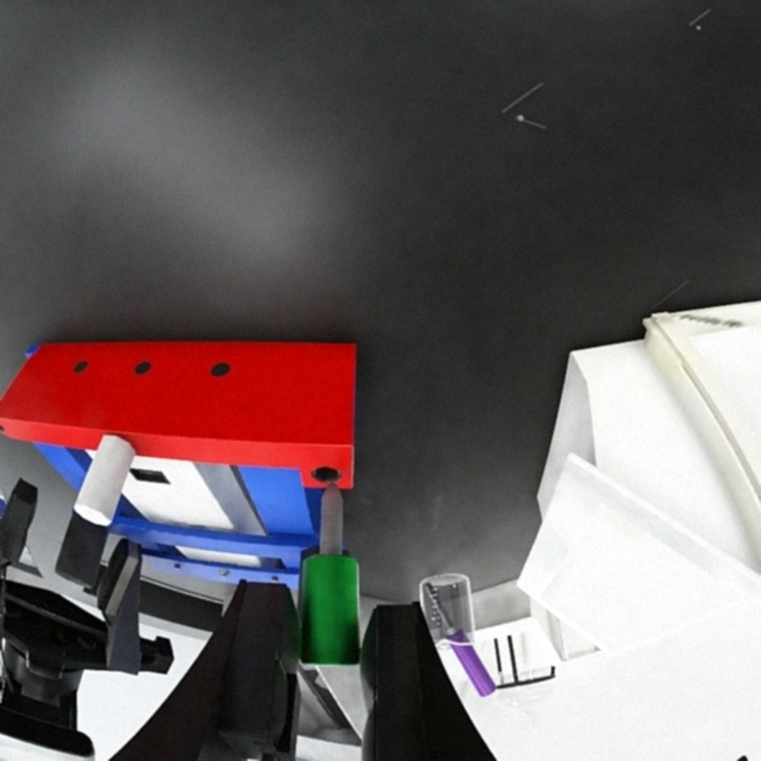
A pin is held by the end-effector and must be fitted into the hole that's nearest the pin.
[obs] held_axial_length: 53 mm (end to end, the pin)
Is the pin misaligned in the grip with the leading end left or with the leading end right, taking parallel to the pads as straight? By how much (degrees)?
0 degrees

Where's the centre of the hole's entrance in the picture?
(326, 475)

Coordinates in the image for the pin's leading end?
(332, 484)

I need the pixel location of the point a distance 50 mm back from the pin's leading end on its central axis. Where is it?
(331, 654)

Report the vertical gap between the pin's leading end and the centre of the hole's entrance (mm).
3 mm

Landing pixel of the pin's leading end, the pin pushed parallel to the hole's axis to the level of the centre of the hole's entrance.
(333, 475)

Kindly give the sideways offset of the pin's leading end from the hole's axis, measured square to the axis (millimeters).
2 mm
